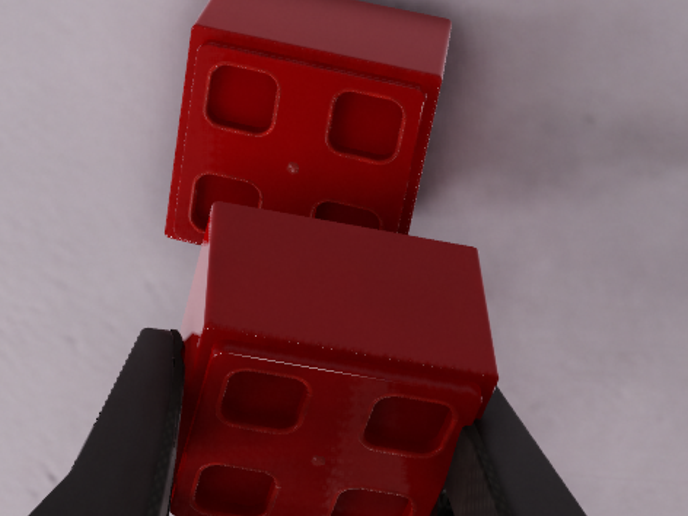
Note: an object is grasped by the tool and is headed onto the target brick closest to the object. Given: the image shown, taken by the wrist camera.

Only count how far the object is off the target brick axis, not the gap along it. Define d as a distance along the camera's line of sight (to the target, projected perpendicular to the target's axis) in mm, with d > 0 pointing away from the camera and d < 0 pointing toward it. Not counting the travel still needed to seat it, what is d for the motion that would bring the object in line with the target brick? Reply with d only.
-12.4

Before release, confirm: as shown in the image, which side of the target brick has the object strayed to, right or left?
Right

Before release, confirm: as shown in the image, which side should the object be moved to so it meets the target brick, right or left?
Left

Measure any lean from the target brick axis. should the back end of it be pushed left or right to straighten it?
left

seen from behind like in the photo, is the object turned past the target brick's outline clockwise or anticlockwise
clockwise

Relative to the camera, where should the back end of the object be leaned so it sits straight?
Toward the camera

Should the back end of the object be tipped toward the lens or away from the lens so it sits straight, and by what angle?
Toward the lens, 10°
